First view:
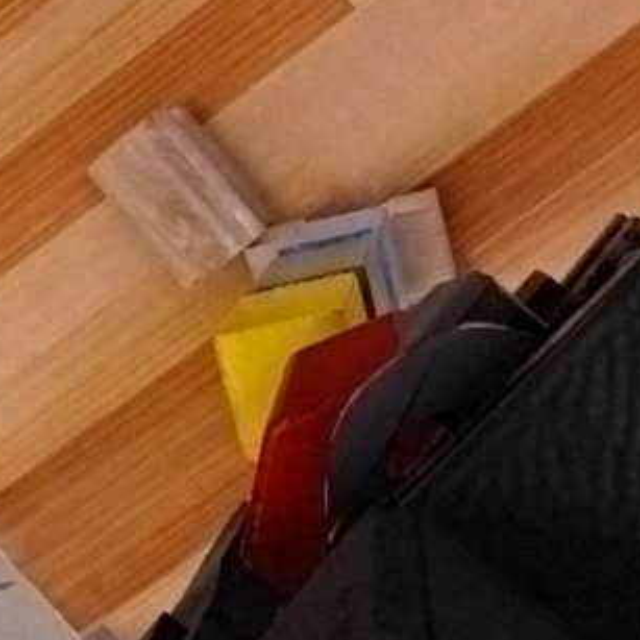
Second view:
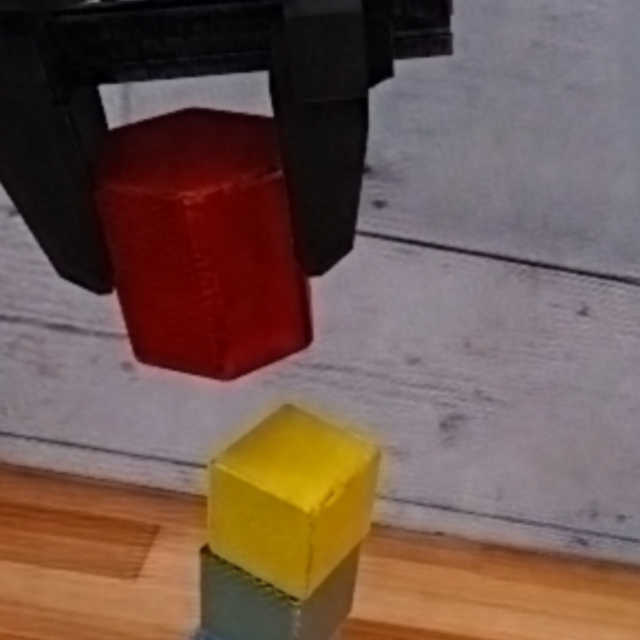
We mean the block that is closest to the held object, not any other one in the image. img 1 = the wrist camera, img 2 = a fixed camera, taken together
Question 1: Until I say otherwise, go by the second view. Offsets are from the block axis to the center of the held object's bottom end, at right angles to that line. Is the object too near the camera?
No
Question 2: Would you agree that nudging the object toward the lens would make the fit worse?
No
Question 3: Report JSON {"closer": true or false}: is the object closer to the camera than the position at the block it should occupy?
{"closer": false}
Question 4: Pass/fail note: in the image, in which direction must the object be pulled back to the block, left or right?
Right
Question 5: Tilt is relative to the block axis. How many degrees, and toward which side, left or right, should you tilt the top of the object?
10 degrees, right
